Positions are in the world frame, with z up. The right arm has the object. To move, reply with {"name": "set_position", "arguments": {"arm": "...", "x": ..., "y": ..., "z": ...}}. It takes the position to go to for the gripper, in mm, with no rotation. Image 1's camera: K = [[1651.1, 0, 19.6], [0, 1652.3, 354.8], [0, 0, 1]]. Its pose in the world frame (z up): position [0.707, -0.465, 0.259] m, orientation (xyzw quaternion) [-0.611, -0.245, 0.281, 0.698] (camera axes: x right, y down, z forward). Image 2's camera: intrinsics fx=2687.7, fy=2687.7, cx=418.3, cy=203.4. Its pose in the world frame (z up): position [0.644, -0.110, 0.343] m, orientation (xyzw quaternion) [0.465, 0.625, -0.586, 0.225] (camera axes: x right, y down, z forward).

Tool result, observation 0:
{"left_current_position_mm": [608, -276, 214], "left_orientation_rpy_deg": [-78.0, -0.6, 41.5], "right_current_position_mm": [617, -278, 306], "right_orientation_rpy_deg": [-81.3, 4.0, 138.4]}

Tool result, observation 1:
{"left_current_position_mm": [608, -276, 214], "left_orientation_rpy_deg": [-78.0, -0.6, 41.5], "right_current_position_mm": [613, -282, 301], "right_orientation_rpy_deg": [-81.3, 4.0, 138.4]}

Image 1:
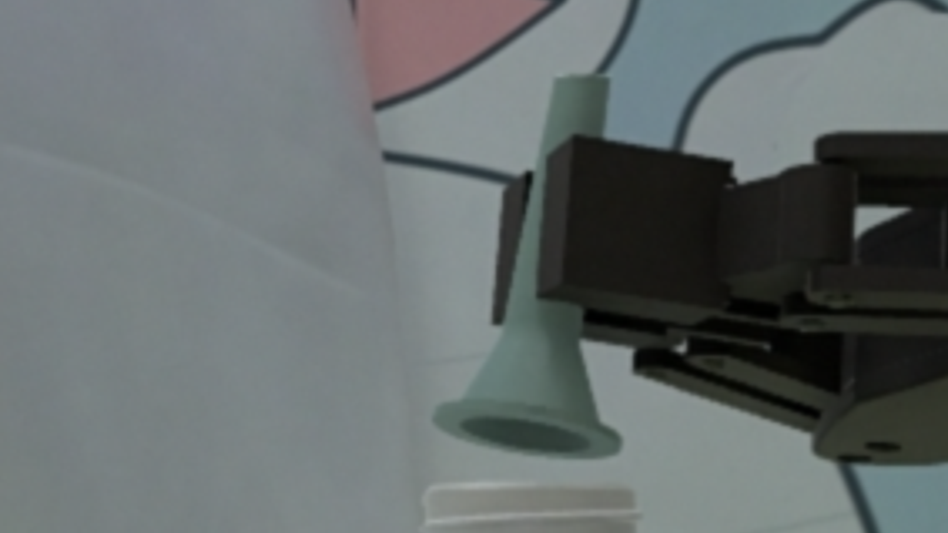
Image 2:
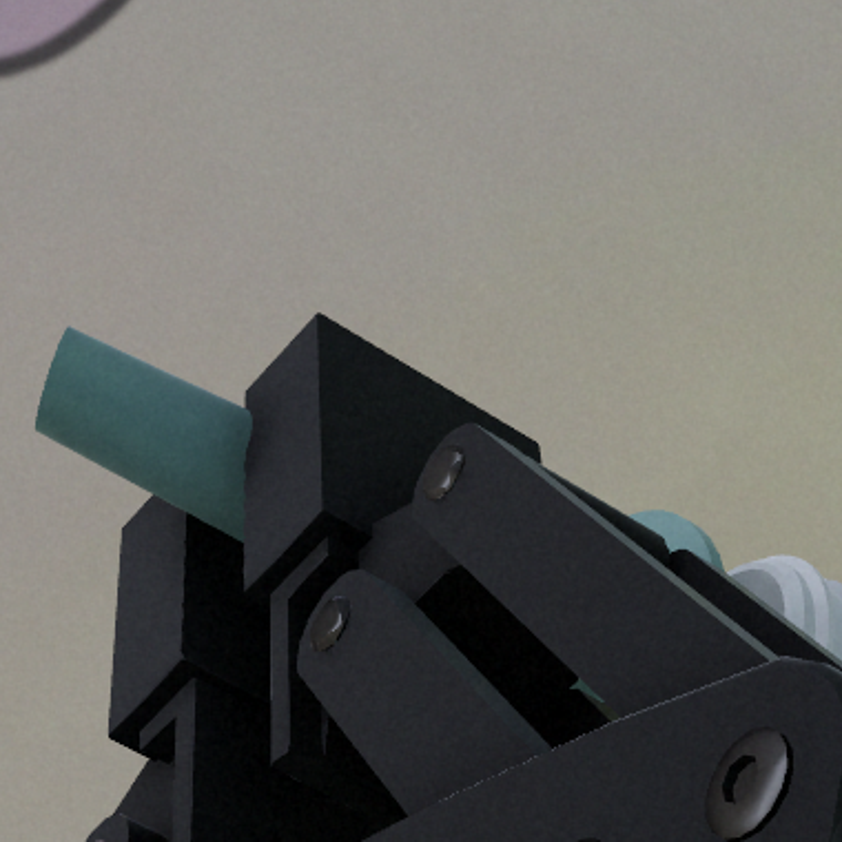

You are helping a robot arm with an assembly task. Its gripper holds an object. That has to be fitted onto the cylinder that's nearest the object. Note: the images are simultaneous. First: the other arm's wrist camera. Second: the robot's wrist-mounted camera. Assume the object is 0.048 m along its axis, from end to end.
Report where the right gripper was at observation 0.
[617, -278, 306]

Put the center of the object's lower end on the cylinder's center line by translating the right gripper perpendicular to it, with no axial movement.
{"name": "set_position", "arguments": {"arm": "right", "x": 613, "y": -282, "z": 301}}
